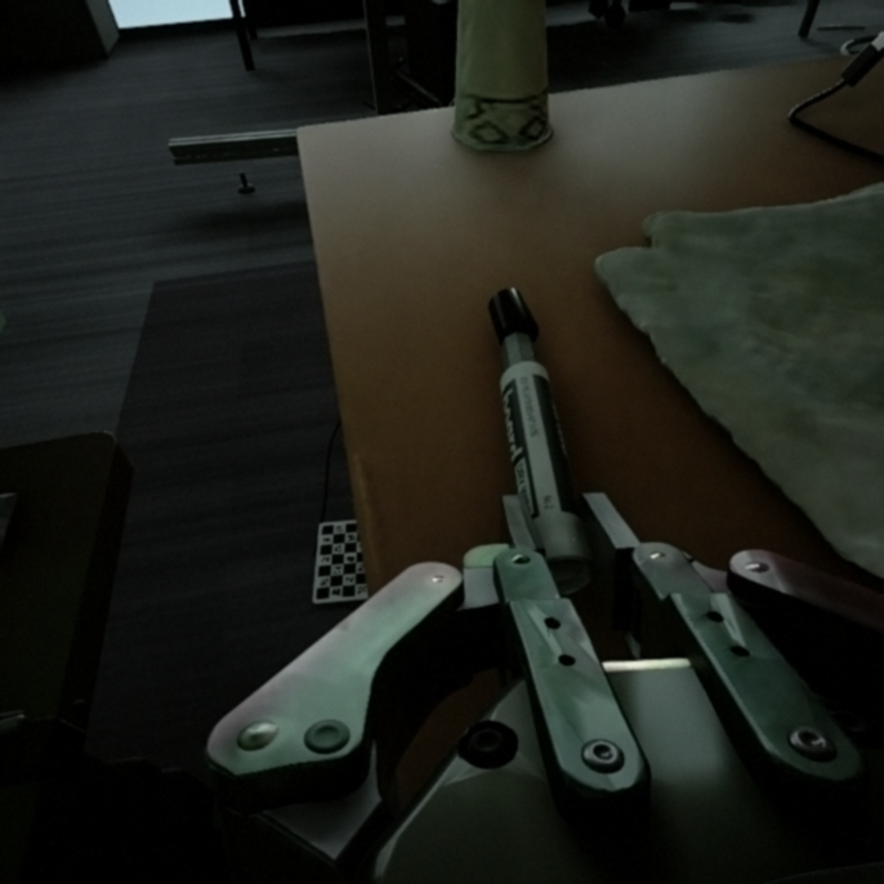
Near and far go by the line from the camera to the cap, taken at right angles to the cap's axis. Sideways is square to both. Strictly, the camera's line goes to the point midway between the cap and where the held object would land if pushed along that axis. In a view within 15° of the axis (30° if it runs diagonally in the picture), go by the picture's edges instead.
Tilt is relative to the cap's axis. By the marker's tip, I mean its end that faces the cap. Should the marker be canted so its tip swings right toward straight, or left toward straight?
Left
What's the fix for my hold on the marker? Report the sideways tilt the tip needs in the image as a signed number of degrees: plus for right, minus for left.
-6°
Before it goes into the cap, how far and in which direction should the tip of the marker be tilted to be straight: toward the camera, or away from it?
9° toward the camera
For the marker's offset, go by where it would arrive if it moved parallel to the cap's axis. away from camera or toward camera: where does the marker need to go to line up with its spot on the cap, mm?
toward camera, 1.2 mm
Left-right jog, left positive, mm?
-2.2 mm
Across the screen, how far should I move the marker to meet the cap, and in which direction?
2.2 mm to the right
